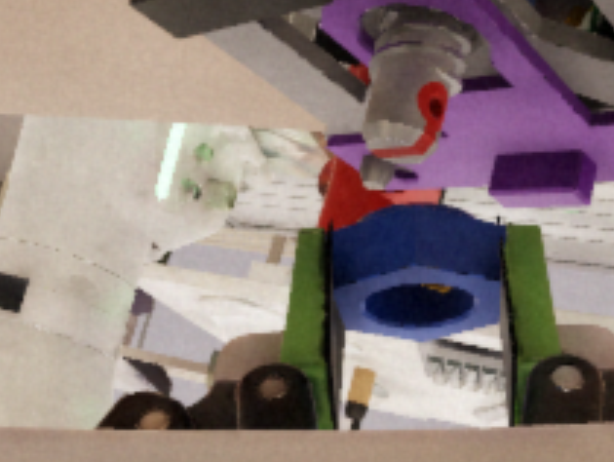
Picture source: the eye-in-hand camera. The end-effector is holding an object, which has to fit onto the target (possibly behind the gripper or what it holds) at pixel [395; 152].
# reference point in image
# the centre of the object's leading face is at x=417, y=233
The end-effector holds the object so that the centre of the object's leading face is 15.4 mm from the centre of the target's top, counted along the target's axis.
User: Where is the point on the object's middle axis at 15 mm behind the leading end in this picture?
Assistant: x=419, y=302
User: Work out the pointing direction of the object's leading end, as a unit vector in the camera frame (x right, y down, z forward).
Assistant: [-0.02, -0.90, 0.44]
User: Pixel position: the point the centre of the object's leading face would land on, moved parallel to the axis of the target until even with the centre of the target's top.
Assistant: x=434, y=163
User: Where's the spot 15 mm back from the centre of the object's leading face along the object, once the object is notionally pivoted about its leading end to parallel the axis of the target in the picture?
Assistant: x=399, y=304
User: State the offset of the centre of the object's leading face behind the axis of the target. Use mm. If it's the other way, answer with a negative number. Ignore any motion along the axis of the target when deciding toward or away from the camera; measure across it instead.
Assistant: 0.6
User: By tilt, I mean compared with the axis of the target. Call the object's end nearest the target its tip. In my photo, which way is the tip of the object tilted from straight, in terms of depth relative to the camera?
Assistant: Away from the camera
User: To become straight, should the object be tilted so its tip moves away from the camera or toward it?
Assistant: It should be tilted so its tip moves toward the camera.
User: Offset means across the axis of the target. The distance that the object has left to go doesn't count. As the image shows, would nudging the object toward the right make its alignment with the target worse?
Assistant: Yes
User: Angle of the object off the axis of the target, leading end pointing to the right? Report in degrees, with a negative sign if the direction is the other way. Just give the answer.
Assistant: -13.8
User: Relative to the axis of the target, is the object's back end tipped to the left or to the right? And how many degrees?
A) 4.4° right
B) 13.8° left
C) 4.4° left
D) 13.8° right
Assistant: D
